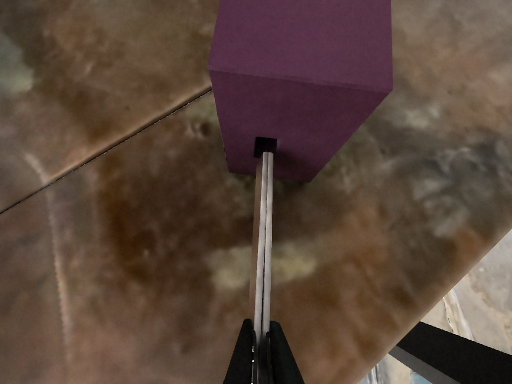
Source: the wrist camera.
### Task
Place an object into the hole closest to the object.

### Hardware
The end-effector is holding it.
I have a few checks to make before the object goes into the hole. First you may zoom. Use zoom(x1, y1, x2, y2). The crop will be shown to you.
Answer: zoom(140, 100, 380, 340)
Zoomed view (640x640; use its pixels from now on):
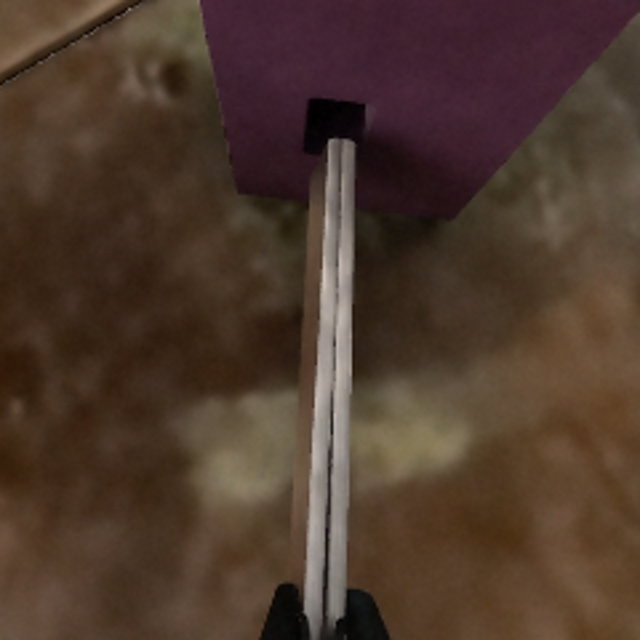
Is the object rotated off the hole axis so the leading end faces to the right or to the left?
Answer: Left
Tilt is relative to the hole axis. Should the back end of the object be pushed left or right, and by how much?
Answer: Left, 4°
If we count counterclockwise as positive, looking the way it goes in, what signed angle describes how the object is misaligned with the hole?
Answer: -8°
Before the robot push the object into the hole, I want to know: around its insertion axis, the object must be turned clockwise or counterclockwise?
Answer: Counterclockwise
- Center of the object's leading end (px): (332, 157)
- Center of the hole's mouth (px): (336, 132)
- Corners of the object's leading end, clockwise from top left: (329, 135), (357, 138), (334, 176), (310, 173)
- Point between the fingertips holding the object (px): (314, 629)
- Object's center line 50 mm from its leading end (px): (318, 514)
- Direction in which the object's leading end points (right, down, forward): [0.05, -0.96, 0.27]
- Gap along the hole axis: 3.0 mm
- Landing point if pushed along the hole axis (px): (334, 138)
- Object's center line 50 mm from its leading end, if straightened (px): (290, 510)
